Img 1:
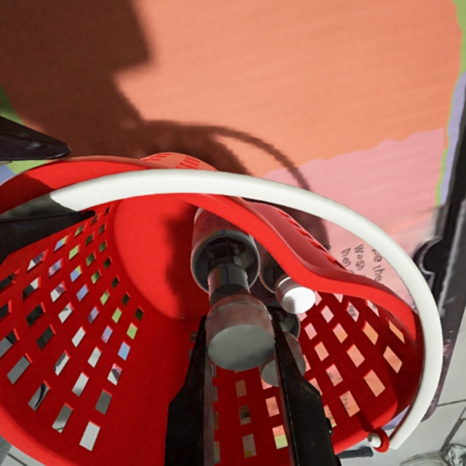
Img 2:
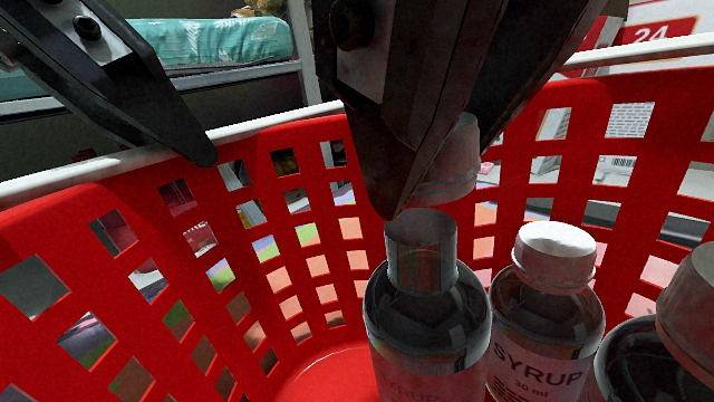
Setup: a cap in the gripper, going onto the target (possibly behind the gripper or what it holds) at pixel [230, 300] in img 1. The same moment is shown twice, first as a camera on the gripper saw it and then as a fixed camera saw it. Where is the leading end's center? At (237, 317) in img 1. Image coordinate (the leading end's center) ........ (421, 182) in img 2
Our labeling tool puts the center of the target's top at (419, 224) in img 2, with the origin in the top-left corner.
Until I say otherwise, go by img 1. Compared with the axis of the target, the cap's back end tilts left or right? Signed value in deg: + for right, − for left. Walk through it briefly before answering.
Leading end at (237, 317)
10 mm back along its center line: (240, 336)
If it were straight, that would be at (240, 335)
The difference has a component of 0.3 px left
At about 2.42 px/mm, that's 0.3 / 2.42 = 0.1 mm
Its back end leans asin(0.1 / 10) = 1° that way, so its leading end points right
=> -1
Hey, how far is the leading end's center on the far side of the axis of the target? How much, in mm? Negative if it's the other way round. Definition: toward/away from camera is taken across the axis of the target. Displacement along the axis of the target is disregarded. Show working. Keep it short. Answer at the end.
Img 1: leading end at (237, 317), target at (230, 300)
Img 2: leading end at (421, 182), target at (419, 224)
Let g be the gap along the axis, d the offset away from img 1's camera, and s the offset to the right in img 1
s ≈ 2.3 mm
In img 1 it looks 7.8 mm out along the axis: 0.67 g + 0.74 d - 0.01 s = 7.8
In img 2 it looks 11.4 mm out along the axis: 0.84 g - 0.37 d + 0.4 s = 11.4
Solving: g = 12.2 mm, d = -0.5 mm
=> -0.5
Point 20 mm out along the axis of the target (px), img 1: (234, 333)
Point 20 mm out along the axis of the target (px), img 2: (415, 158)
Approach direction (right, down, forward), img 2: [0.15, 0.88, 0.45]
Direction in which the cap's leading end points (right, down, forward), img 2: [0.16, 0.88, 0.45]
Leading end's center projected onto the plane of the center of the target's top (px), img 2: (423, 220)
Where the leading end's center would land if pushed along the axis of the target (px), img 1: (235, 299)
